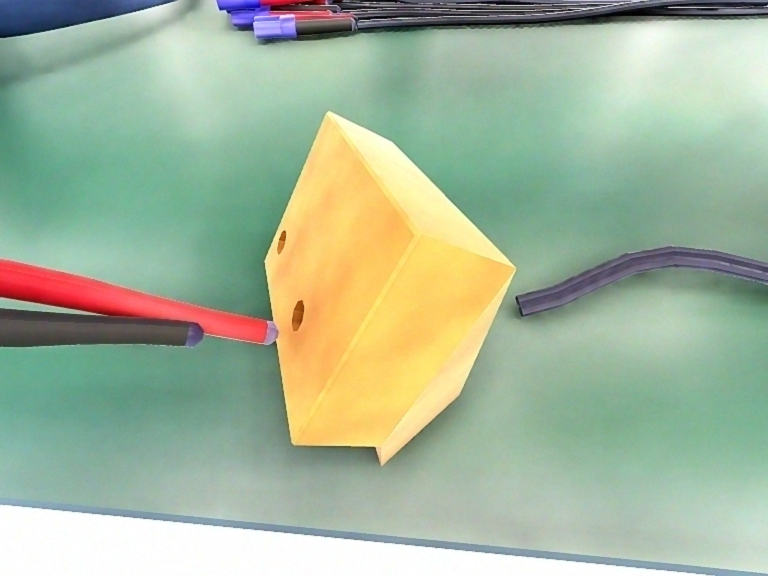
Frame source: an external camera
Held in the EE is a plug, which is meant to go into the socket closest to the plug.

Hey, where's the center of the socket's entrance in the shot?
(297, 315)

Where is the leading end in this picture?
(277, 334)

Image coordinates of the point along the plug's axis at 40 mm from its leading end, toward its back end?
(48, 302)

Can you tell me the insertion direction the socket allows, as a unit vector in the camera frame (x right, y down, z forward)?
[0.83, 0.22, 0.51]

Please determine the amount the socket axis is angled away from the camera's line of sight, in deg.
70 deg

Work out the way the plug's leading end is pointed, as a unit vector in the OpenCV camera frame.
[0.84, 0.19, 0.51]

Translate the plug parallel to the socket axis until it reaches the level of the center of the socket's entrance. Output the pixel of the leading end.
(295, 336)

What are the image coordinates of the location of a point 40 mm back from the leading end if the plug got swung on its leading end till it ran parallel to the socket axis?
(49, 297)

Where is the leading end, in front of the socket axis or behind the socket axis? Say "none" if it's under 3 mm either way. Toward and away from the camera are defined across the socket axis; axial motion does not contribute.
none

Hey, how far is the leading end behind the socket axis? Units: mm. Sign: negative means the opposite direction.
-1

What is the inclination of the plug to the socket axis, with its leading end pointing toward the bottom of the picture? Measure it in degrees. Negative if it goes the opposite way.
-1
